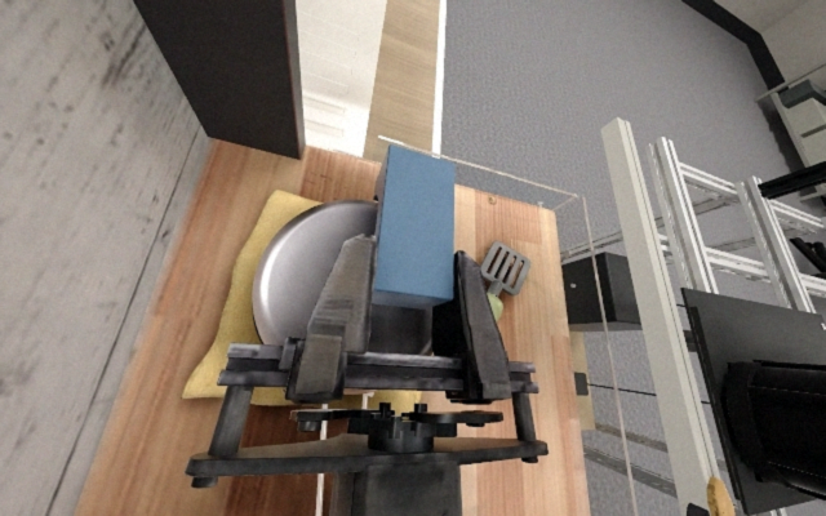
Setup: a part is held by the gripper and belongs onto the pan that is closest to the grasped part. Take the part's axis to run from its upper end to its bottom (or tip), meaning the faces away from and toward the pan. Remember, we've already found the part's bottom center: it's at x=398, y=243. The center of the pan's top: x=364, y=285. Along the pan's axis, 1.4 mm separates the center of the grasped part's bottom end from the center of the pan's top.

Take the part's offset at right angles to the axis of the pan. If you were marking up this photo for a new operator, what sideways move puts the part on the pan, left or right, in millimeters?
Left, 15 mm
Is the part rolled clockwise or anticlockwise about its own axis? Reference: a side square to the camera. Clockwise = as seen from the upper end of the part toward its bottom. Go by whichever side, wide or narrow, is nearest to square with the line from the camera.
anticlockwise
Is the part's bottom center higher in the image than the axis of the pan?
yes
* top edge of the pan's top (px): x=369, y=200
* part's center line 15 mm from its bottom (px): x=408, y=231
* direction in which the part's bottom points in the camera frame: [-0.33, 0.29, 0.90]
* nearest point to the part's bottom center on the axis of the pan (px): x=365, y=284
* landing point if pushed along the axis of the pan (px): x=397, y=244
